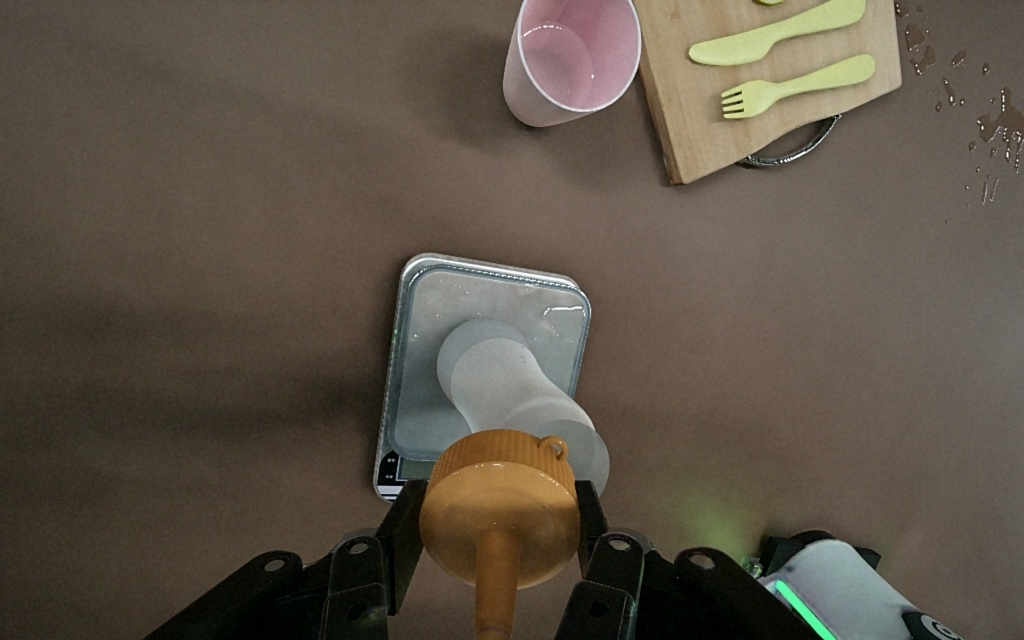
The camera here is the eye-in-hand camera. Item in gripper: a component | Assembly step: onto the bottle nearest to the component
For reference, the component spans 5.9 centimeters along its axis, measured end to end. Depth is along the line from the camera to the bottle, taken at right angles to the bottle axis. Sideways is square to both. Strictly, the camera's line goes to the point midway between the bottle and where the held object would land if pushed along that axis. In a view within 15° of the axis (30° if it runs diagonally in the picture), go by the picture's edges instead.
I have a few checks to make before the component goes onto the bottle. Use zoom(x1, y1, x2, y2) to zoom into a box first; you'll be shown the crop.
zoom(250, 250, 640, 640)
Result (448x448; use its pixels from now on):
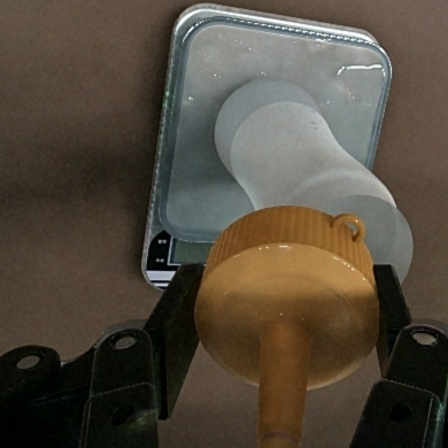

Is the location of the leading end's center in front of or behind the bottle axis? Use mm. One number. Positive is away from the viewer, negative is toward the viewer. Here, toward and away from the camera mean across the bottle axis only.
-10.6

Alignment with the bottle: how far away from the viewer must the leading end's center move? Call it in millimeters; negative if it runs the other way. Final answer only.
10.6

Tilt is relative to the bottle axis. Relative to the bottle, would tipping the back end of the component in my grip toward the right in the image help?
Yes

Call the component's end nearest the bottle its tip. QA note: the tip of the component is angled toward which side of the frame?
Right

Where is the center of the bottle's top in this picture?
[337, 239]

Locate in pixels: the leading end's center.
[290, 277]

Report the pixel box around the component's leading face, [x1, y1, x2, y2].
[206, 205, 374, 342]

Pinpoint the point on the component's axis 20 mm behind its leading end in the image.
[286, 329]

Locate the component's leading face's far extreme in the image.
[321, 338]

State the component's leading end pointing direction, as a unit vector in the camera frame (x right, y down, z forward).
[0.02, -0.32, 0.95]

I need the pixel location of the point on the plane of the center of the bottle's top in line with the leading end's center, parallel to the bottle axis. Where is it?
[277, 243]

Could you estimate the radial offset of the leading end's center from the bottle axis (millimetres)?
22.7 mm

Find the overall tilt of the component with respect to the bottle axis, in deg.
17°
